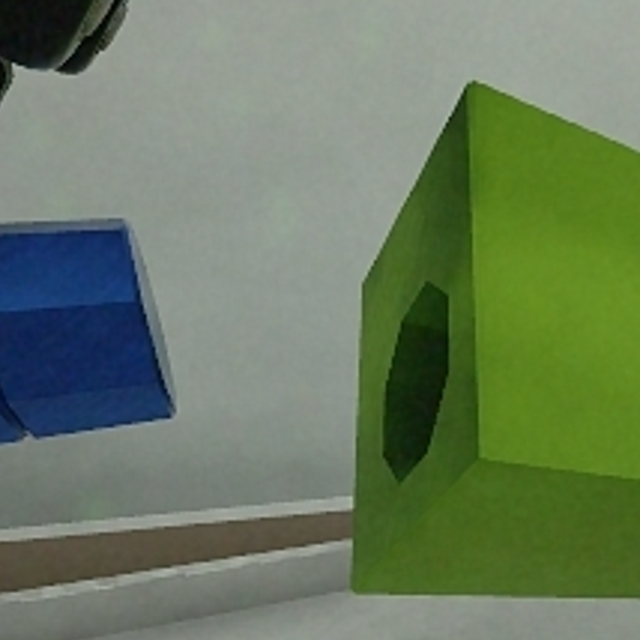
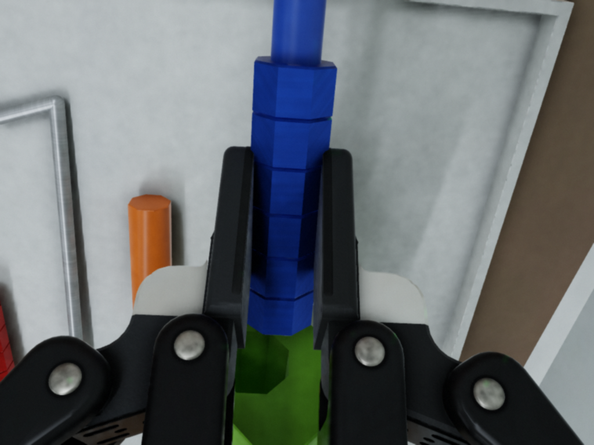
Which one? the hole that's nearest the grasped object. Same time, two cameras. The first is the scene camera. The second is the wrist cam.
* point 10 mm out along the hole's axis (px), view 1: [299, 360]

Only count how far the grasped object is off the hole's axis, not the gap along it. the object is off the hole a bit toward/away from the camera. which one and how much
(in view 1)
away, 4.9 mm

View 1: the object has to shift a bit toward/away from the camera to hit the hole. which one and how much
toward, 4.9 mm

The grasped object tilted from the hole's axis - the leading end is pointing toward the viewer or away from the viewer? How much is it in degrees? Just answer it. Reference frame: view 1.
toward, 4 degrees
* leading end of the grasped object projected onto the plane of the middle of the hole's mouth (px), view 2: [272, 362]
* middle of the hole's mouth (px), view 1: [413, 380]
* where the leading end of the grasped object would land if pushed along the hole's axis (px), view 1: [402, 366]
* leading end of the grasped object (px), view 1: [153, 318]
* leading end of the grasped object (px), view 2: [277, 316]

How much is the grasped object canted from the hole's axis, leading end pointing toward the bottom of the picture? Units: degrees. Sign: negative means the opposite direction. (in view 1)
-20
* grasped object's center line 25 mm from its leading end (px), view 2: [284, 222]
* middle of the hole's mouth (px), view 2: [253, 361]
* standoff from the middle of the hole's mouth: 20.7 mm

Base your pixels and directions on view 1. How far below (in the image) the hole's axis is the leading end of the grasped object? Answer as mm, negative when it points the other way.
-1.2

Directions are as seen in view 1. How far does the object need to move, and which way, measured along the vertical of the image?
1.2 mm toward the bottom
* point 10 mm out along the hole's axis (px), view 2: [255, 340]
